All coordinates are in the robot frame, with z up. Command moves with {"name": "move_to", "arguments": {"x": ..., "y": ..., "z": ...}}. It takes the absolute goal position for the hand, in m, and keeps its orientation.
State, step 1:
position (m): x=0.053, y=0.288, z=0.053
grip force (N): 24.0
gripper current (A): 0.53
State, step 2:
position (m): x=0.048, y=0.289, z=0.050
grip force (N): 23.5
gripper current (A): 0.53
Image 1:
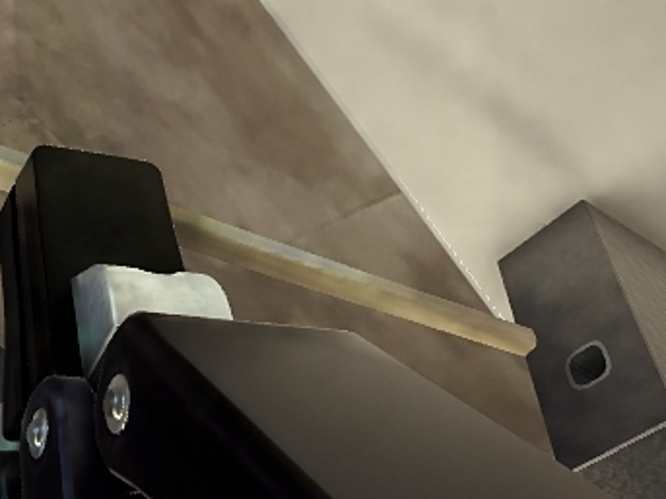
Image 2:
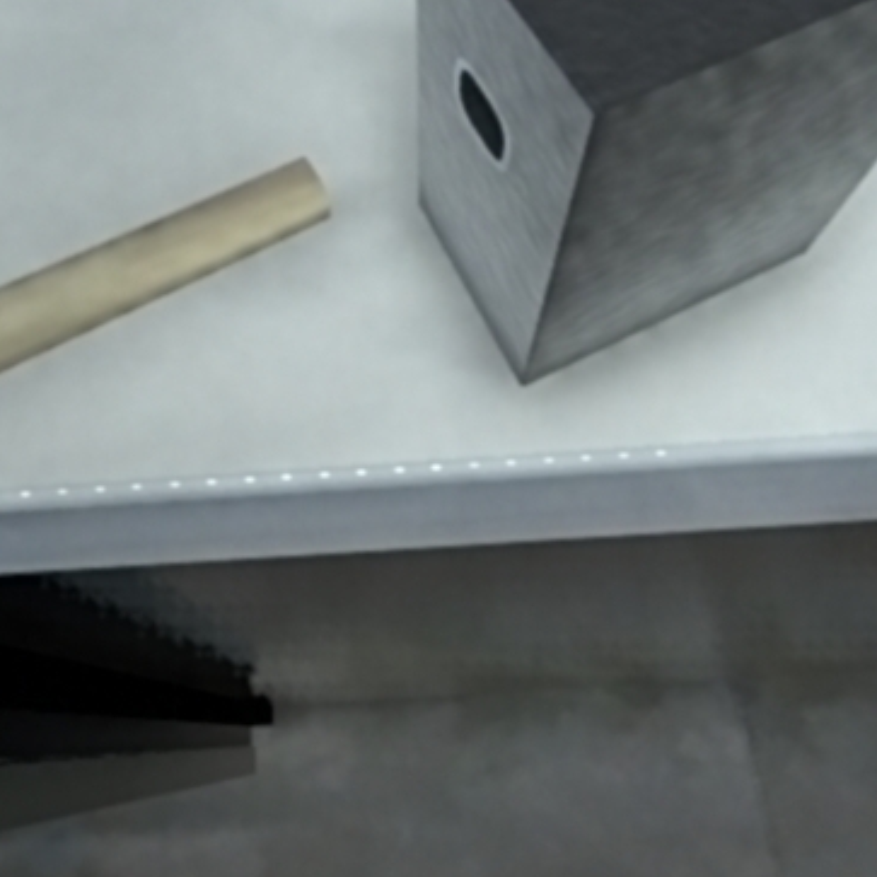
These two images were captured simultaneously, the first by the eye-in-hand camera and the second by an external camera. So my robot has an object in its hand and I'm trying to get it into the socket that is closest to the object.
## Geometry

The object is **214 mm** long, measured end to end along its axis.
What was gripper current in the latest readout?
0.53 A

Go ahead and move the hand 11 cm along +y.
{"name": "move_to", "arguments": {"x": 0.048, "y": 0.399, "z": 0.050}}
